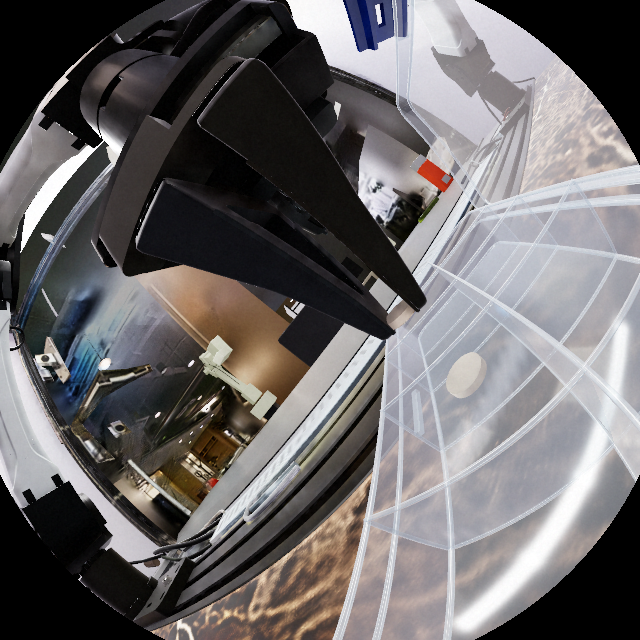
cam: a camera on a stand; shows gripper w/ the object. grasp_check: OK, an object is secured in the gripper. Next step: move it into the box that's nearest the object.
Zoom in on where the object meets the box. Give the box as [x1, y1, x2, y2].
[290, 240, 470, 420]
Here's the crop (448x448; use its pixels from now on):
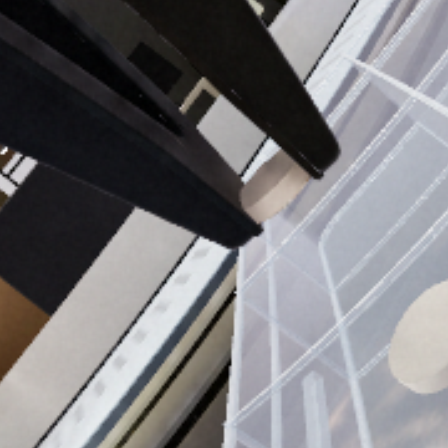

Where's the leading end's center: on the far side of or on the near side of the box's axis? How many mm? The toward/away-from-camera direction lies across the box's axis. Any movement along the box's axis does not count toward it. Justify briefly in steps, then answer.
Leading end at (288, 196), box at (314, 169)
Gap along the axis ≈ 1.2 mm
Pushed straight in, it lands at (295, 202)
Its miss has a component of 5.4 px to the near side
Scale that way ≈ 1.94 px/mm
Offset = 5.4 / 1.94 = 2.8 mm
Answer: 2.8 mm to the near side

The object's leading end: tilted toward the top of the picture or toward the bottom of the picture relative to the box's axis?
down

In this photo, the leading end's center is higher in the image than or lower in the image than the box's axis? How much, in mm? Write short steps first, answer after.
Leading end at (288, 196), box at (314, 169)
Gap along the axis ≈ 1.2 mm
Pushed straight in, it lands at (295, 202)
Its miss has a component of 36.8 px toward the bottom of the picture
Scale that way ≈ 7.75 px/mm
Offset = 36.8 / 7.75 = 4.7 mm
Answer: 4.7 mm lower

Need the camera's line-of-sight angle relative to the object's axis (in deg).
74

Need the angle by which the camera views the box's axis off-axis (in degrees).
76

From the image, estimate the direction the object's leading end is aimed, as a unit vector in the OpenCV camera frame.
[0.73, 0.68, 0.03]
